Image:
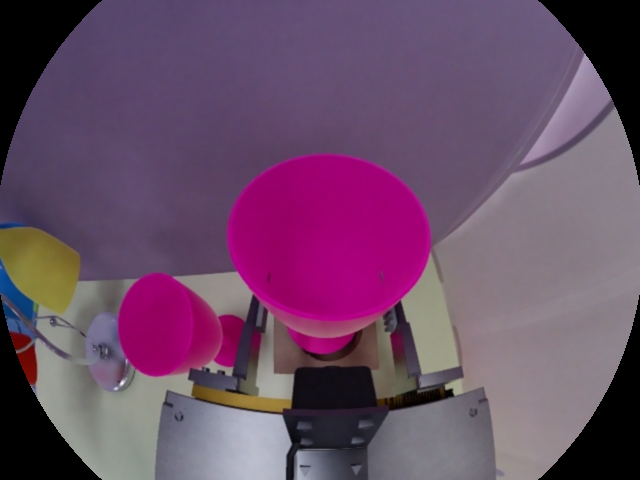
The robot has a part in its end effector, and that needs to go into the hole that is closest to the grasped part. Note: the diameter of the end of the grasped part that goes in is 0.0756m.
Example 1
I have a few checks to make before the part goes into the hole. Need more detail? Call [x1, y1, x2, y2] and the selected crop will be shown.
[200, 180, 460, 440]
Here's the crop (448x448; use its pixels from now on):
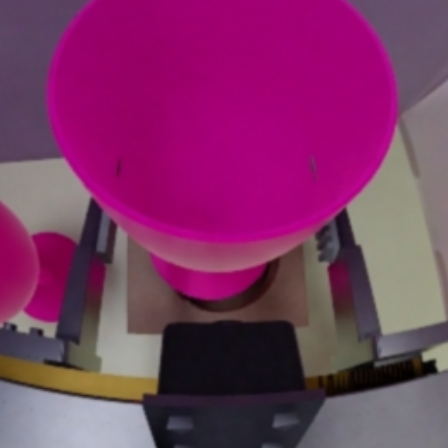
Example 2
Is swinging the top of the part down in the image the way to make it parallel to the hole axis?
Yes
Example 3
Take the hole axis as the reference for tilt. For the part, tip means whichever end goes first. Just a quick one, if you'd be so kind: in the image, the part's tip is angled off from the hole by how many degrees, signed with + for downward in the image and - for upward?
+5°
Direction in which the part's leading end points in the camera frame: [-0.01, 0.55, 0.84]
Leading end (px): x=210, y=238
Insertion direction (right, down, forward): [-0.01, 0.47, 0.88]
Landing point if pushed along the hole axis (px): x=210, y=241
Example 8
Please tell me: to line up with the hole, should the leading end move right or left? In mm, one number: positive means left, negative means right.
-7
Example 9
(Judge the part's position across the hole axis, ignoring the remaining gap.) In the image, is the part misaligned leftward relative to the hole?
Yes
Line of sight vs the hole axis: 6°
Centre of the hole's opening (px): x=220, y=253
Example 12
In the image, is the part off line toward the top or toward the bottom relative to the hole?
Toward the top
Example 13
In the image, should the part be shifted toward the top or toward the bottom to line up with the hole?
Toward the bottom
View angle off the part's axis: 13°
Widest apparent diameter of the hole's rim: 120 px
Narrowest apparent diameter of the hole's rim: 116 px
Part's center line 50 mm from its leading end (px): x=212, y=215
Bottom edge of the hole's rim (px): x=221, y=312
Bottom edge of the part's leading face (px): x=210, y=299
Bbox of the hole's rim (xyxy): [160, 195, 280, 312]
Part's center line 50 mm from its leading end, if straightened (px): x=212, y=224
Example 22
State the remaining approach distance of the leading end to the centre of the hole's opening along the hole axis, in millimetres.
Can't tell exactly when looking along the axis: roughly 0 to 17 mm. A look from the side would help.
